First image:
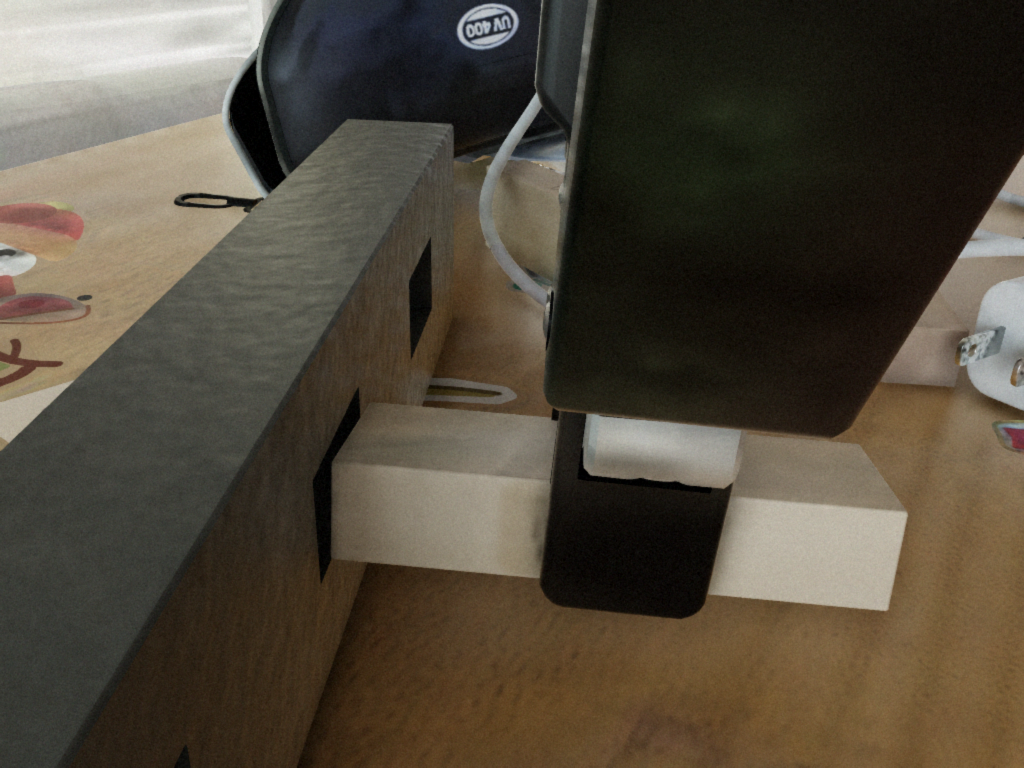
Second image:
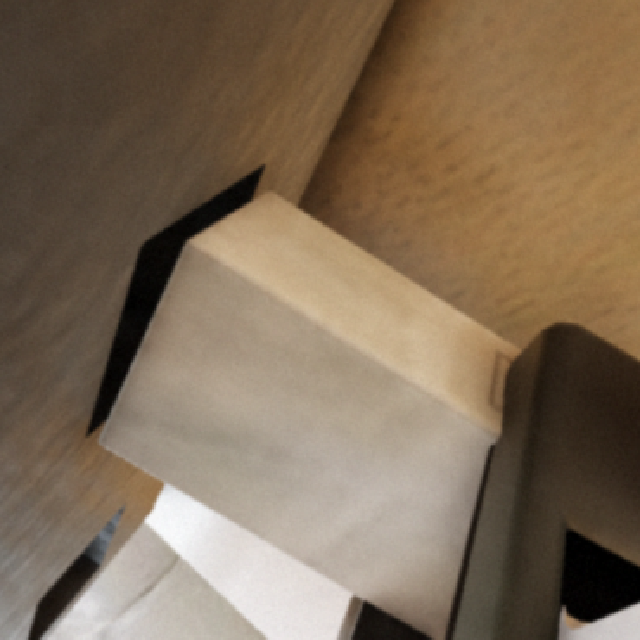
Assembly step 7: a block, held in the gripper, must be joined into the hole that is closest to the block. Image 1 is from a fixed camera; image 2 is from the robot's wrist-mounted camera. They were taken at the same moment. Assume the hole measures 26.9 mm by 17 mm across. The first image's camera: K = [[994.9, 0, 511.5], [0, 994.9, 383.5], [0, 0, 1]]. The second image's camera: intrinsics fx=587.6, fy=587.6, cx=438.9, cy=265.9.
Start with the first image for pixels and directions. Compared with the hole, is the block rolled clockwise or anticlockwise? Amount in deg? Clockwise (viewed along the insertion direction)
9.5° clockwise
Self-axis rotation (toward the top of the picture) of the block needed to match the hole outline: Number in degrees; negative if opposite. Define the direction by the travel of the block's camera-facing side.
-9.5
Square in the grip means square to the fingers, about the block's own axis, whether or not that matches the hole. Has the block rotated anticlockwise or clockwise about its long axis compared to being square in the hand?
Clockwise
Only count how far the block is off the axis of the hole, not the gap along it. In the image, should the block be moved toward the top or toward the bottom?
Bottom
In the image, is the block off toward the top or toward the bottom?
Top
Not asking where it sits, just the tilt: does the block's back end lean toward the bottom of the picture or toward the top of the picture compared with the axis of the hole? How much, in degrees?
1.2° down
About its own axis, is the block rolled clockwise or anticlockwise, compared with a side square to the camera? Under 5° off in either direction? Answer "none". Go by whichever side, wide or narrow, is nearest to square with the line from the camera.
Anticlockwise
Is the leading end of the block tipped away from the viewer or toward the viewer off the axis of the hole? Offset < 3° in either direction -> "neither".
neither
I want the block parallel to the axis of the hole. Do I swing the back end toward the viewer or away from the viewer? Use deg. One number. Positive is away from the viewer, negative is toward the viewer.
-1.0
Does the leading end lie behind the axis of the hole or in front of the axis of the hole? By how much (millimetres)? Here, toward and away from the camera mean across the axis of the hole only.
0.1 mm in front
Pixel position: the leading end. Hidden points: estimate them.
(351, 475)
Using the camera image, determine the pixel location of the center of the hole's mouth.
(340, 479)
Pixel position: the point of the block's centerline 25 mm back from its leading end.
(523, 490)
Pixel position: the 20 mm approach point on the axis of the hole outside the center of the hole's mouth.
(478, 489)
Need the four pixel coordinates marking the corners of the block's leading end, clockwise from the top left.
(369, 401), (367, 487), (329, 560), (330, 461)
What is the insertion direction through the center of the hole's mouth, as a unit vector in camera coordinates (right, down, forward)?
[-1.00, -0.06, 0.06]
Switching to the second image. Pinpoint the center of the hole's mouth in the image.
(175, 302)
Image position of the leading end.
(184, 312)
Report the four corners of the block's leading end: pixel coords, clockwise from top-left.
(184, 238), (269, 188), (184, 360), (94, 444)
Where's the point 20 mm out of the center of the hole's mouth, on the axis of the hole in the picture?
(351, 416)
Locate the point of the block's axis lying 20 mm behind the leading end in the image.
(365, 423)
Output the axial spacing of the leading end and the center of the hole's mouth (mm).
1.5
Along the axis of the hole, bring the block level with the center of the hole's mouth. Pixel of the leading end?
(171, 303)
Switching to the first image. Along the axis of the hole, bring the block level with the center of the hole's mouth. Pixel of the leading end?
(341, 474)
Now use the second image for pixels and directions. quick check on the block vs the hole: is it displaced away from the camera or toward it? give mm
toward the camera, 0.7 mm
